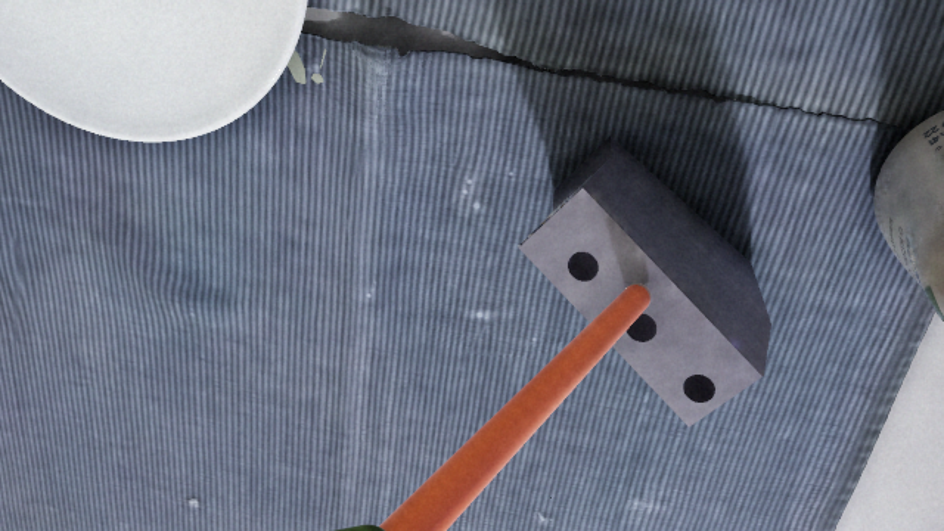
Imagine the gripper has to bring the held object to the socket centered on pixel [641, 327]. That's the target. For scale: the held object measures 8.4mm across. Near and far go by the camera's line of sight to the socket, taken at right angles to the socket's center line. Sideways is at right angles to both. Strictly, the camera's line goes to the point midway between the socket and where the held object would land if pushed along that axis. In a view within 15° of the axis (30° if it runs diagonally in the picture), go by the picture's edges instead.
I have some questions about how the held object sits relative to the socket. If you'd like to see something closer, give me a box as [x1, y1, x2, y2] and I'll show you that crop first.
[560, 230, 720, 390]
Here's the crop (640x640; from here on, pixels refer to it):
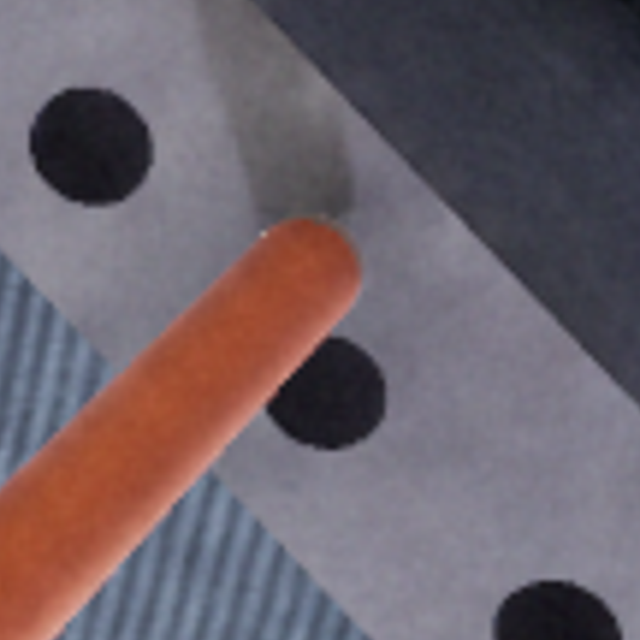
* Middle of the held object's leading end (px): x=313, y=264
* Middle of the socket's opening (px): x=323, y=391
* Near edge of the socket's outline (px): x=349, y=340
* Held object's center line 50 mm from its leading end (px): x=101, y=483
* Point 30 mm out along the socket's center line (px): x=243, y=559
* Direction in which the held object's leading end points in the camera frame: [0.43, -0.25, 0.87]
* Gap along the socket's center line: 0.32 cm
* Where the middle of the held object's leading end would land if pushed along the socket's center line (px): x=321, y=249
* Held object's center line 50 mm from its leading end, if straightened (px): x=163, y=549
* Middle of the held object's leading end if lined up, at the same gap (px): x=316, y=408
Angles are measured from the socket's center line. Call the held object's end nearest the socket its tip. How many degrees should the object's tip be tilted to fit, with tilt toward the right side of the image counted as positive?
-6°
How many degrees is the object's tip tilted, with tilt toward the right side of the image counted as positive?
6°
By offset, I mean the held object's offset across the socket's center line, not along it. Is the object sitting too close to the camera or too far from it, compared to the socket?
Too close
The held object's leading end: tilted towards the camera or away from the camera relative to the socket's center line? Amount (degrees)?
Away, 2°
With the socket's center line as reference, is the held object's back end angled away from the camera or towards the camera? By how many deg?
Towards, 2°
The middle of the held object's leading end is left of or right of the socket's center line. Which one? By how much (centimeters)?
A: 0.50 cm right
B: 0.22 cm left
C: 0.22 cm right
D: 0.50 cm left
D
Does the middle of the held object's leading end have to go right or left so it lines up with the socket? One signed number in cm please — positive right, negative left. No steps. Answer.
0.50
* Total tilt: 6°
